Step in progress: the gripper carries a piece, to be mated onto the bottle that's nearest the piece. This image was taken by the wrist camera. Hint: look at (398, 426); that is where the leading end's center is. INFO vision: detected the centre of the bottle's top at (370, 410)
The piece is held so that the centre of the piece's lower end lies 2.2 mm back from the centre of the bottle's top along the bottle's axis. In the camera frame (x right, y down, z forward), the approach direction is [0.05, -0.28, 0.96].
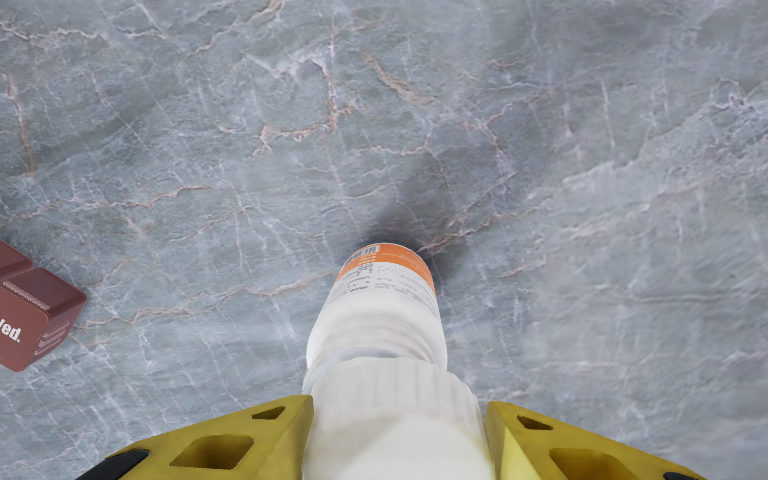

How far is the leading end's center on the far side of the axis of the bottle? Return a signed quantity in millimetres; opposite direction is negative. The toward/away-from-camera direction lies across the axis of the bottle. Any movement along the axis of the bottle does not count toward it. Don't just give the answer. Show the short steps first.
Leading end at (398, 426), bottle at (370, 410)
Gap along the axis ≈ 2.2 mm
Pushed straight on, it lands at (398, 419)
Its miss has a component of 6.2 px farther from the camera
Scale that way ≈ 3.26 px/mm
Offset = 6.2 / 3.26 = 1.9 mm
Answer: 1.9

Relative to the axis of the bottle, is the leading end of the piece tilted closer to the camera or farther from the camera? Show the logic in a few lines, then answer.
Leading end at (398, 426)
10 mm back along its center line: (397, 463)
If it were straight, that would be at (397, 460)
The difference has a component of 2.7 px farther from the camera
At about 3.56 px/mm, that's 2.7 / 3.56 = 0.8 mm
Its rear end leans asin(0.8 / 10) = 5° that way, so its leading end points closer to the camera
Answer: closer
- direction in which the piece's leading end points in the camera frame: [0.05, -0.35, 0.94]
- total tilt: 4°
